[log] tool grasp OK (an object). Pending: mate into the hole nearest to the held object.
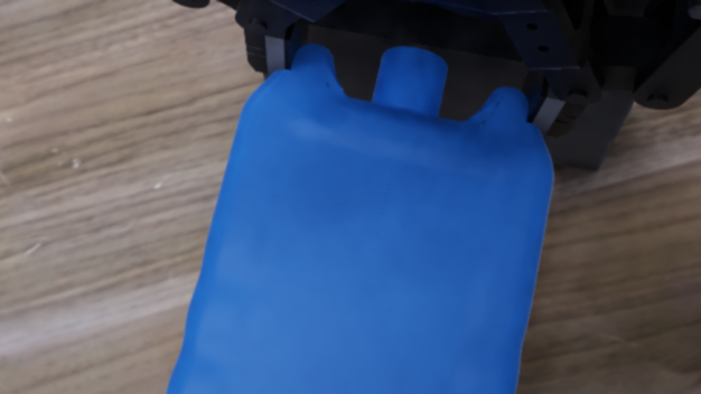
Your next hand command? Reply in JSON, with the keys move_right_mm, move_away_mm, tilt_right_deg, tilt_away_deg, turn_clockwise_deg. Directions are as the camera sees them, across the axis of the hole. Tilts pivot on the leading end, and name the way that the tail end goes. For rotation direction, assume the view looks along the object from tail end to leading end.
{"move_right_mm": 2.0, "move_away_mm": 4.8, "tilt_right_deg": 0, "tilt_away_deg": -5, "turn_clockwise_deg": -5}
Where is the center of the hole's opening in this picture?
(430, 25)
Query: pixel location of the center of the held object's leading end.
(415, 60)
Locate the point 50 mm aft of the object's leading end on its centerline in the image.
(378, 224)
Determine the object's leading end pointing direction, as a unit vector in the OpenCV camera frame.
[0.22, -0.94, 0.24]
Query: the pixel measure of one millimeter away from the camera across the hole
1.7
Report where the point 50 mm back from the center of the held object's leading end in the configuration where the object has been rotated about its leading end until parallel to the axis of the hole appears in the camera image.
(379, 220)
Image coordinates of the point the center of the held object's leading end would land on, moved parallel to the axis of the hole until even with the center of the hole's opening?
(425, 15)
